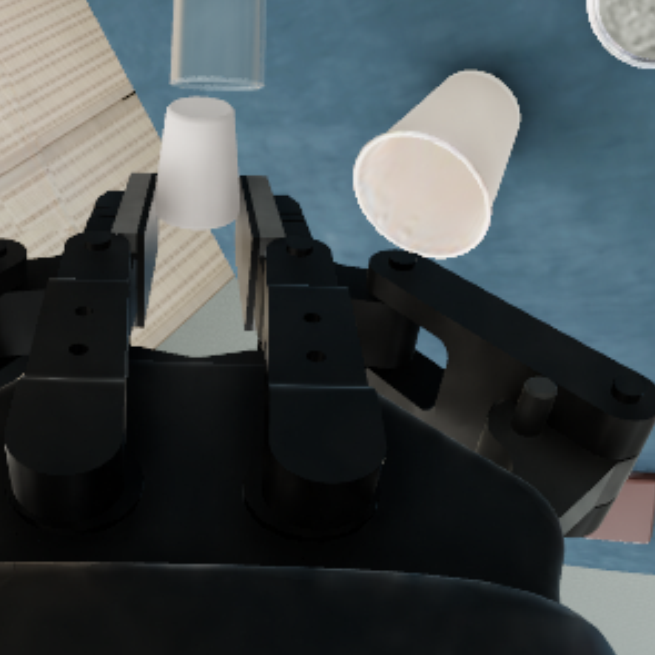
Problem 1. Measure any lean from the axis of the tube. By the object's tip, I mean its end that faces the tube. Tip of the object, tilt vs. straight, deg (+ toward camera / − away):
24°
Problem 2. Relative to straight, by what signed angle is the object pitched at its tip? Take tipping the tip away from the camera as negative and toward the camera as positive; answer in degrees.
+24°
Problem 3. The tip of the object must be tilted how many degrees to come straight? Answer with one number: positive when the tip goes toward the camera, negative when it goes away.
-24°
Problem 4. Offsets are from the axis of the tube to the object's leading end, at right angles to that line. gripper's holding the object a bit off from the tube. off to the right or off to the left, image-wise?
to the left
